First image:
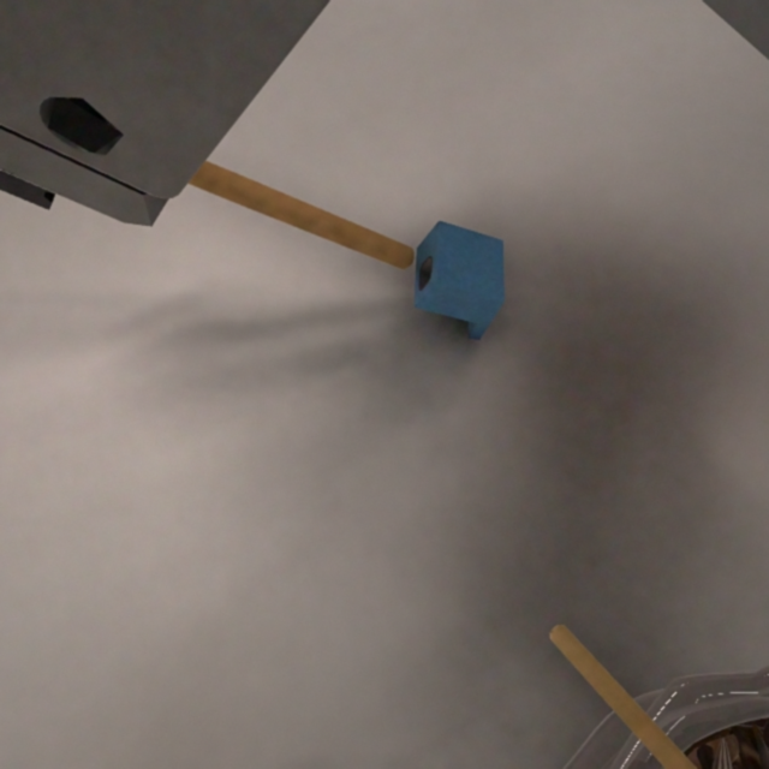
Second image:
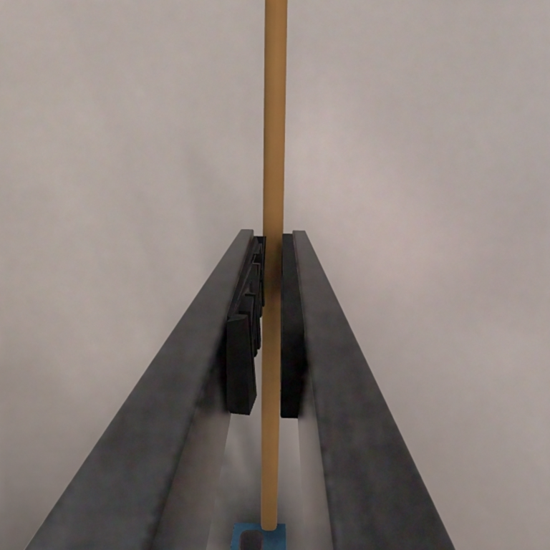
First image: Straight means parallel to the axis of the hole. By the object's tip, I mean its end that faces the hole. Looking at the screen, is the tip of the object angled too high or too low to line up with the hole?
Too low

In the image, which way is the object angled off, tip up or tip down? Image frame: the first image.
Tip down

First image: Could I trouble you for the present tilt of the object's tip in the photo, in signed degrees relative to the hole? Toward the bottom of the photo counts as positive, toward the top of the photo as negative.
+6°

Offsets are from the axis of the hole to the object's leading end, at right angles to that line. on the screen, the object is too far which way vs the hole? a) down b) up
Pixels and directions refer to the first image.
b

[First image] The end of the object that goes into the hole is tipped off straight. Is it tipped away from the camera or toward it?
away

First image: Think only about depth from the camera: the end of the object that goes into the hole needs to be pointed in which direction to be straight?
Toward the camera

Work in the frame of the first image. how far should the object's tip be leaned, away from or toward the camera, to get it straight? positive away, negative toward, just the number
-7°

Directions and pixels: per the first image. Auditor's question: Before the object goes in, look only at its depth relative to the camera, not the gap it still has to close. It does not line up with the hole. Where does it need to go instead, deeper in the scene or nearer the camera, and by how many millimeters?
Nearer the camera, 9 mm

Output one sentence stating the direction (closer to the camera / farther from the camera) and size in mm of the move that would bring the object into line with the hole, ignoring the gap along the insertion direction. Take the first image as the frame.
Move it 9 mm closer to the camera.
